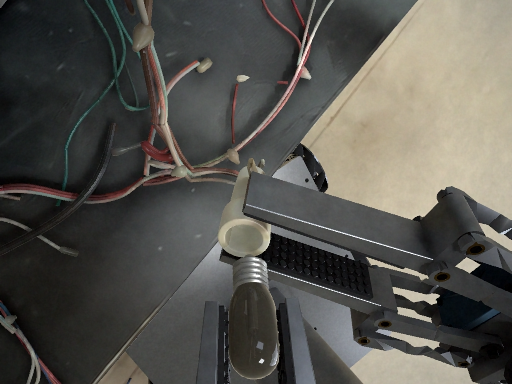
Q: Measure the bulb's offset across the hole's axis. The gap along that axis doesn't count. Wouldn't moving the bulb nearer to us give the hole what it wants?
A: Yes
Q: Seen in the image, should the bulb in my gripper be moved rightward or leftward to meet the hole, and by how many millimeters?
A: Leftward, 3.1 mm
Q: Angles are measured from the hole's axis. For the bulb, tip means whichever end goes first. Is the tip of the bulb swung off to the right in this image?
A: No.
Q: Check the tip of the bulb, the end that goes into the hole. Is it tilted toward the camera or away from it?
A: Toward the camera
